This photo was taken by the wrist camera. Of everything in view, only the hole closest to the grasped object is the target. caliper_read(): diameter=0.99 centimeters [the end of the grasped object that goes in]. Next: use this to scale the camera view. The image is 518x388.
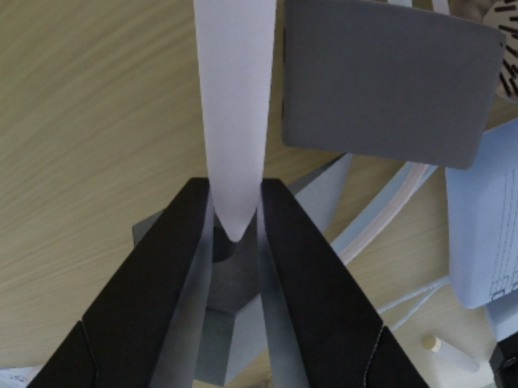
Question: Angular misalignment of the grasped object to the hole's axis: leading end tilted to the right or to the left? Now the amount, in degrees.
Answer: Right, 4°
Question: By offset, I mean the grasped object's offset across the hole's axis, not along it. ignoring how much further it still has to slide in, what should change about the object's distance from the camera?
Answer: make it closer
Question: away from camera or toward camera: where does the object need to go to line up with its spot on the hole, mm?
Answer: toward camera, 0.8 mm
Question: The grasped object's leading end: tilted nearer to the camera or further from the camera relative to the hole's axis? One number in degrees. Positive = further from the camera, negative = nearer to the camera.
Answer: 15
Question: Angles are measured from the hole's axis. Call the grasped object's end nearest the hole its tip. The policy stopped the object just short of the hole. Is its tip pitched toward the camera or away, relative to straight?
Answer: Its tip is pitched away from the camera.
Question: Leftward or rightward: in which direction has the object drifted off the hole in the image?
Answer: Rightward
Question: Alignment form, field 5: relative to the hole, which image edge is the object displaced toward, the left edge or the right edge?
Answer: Right edge
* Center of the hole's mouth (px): (210, 243)
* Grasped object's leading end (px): (235, 236)
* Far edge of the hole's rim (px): (212, 226)
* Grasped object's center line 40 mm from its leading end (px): (235, 93)
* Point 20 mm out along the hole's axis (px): (213, 173)
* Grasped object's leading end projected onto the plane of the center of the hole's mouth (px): (234, 243)
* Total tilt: 16°
